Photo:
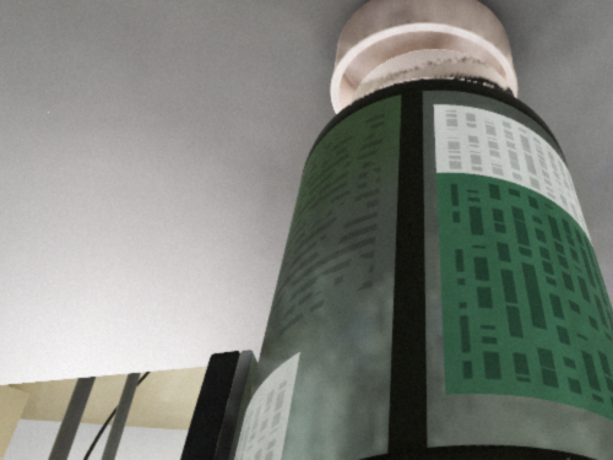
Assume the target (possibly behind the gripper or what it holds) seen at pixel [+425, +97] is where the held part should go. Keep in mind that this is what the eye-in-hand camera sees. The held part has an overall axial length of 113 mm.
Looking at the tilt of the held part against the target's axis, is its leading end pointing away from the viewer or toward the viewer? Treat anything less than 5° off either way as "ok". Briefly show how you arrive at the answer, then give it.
If it were straight, the held part would be seen about 47° from end-on
It's seen about 35° from end-on
Its tail end leans 47 - 35 = 12° toward the viewer, so its leading end points away from the viewer
So: away
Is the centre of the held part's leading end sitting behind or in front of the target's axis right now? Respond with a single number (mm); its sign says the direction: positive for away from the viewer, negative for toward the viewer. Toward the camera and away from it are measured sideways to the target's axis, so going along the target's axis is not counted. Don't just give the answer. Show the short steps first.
Leading end at (434, 123), target at (425, 97)
Gap along the axis ≈ 8.4 mm
Pushed straight in, it lands at (433, 102)
Its miss has a component of 5.0 px away from the viewer
Scale that way ≈ 2.47 px/mm
Offset = 5.0 / 2.47 = 2.0 mm
So: 2.0
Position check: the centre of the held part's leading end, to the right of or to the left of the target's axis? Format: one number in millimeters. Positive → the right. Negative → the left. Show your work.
Leading end at (434, 123), target at (425, 97)
Gap along the axis ≈ 8.4 mm
Pushed straight in, it lands at (433, 102)
Its miss has a component of 7.9 px to the right
Scale that way ≈ 3.47 px/mm
Offset = 7.9 / 3.47 = 2.3 mm
So: 2.3
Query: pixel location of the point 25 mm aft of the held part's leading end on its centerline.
(436, 181)
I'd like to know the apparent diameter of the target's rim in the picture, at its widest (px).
170
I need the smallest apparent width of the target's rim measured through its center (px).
120
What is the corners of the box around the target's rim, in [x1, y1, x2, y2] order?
[338, 31, 508, 152]
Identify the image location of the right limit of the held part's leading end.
(518, 121)
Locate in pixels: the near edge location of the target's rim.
(422, 30)
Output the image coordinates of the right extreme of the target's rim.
(510, 95)
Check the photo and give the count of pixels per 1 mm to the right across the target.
3.5
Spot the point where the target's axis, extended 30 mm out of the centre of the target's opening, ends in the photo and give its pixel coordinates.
(427, 180)
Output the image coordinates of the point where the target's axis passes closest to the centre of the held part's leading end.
(425, 119)
